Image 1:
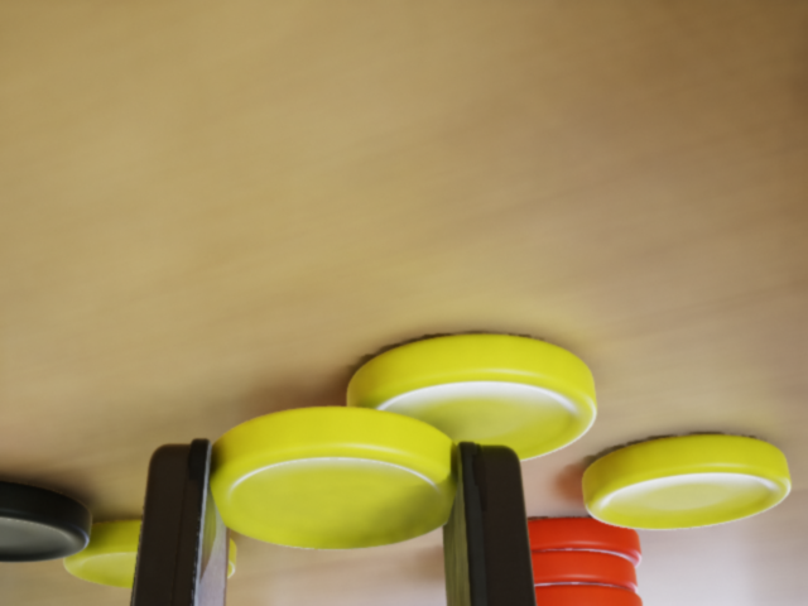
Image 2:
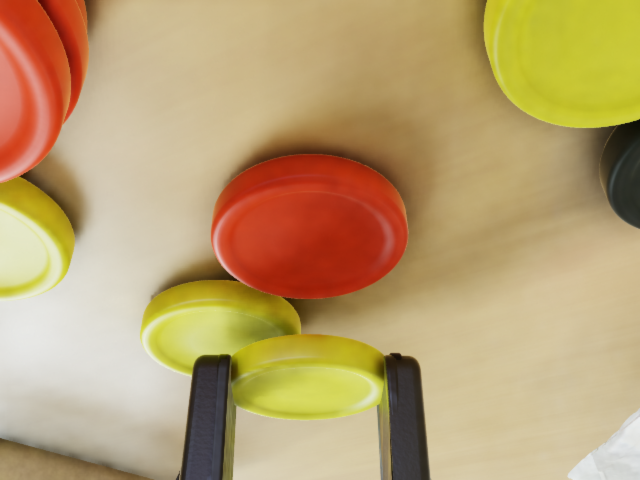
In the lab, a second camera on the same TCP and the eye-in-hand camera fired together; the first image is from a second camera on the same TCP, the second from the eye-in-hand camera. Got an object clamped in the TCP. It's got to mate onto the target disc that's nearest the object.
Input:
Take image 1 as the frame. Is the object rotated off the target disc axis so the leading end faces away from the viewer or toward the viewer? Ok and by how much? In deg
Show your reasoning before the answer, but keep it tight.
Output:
If it were straight, the object would be seen about 70° from end-on
It's seen about 65° from end-on
Its back end leans 70 - 65 = 5° toward the viewer, so its leading end points away from the viewer
Answer: away, 5°
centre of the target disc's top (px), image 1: (471, 427)
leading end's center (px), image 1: (335, 463)
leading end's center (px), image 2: (307, 367)
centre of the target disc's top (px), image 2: (221, 346)
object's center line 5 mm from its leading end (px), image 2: (308, 391)
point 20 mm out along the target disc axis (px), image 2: (212, 445)
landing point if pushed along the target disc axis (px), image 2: (307, 345)
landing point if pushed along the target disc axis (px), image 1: (336, 428)
